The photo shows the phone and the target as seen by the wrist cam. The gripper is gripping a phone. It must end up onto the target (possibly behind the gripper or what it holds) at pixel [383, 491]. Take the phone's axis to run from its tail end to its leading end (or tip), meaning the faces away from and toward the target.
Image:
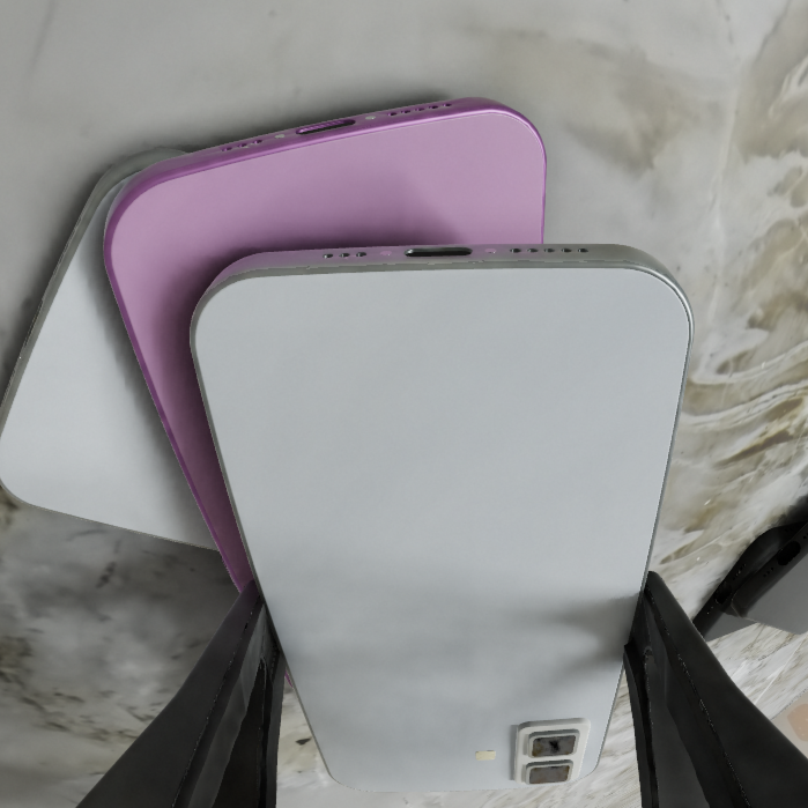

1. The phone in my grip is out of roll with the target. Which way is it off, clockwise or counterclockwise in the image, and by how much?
Clockwise, by 2.7°.

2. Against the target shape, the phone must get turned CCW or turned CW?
CCW

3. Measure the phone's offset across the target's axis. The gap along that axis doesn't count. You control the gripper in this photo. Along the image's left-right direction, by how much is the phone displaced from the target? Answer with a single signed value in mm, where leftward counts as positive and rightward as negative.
-1.5 mm

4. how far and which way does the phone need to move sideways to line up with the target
1.5 mm left

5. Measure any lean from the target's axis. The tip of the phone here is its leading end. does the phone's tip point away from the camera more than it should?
yes

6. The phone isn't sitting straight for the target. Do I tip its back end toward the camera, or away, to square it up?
Away

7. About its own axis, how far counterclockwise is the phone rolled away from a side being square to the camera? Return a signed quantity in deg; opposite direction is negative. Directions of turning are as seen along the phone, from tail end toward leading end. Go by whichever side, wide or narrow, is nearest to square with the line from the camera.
1.1

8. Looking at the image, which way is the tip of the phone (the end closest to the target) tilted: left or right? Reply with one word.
right

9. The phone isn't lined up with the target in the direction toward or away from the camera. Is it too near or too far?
Too far

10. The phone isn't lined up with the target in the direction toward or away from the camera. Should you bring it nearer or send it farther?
Nearer
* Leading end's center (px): (453, 604)
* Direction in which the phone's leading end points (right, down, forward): [-0.07, -0.54, 0.84]
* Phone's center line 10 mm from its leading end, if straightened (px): (475, 643)
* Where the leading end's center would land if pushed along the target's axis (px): (408, 523)
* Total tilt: 24.8°
